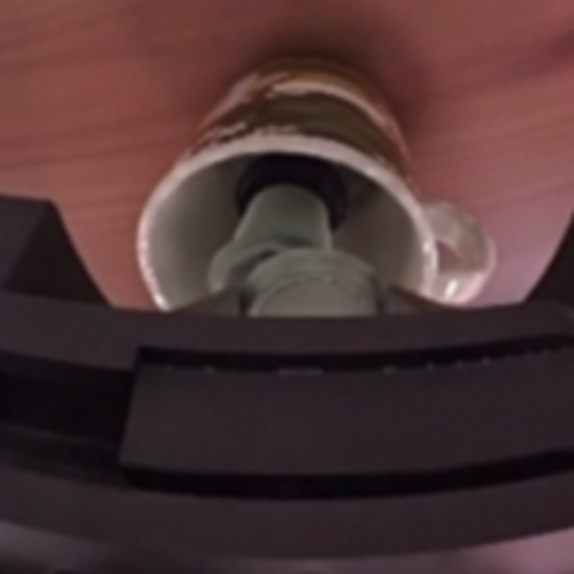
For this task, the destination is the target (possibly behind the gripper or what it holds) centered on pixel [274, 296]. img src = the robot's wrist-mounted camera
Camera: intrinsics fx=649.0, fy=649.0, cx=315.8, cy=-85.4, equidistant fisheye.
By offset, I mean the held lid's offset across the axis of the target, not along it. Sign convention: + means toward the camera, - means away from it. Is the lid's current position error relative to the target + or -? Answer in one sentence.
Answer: The error is +.
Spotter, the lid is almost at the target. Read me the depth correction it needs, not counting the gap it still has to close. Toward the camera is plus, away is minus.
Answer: -3.7 mm
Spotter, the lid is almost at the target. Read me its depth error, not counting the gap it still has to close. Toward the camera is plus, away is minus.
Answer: +3.7 mm
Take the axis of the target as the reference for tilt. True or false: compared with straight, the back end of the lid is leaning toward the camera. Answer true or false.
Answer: true
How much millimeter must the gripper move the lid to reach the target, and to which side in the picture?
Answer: 9.8 mm to the left
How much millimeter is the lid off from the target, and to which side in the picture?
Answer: 9.8 mm to the right
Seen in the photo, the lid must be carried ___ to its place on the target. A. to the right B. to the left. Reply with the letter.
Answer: B
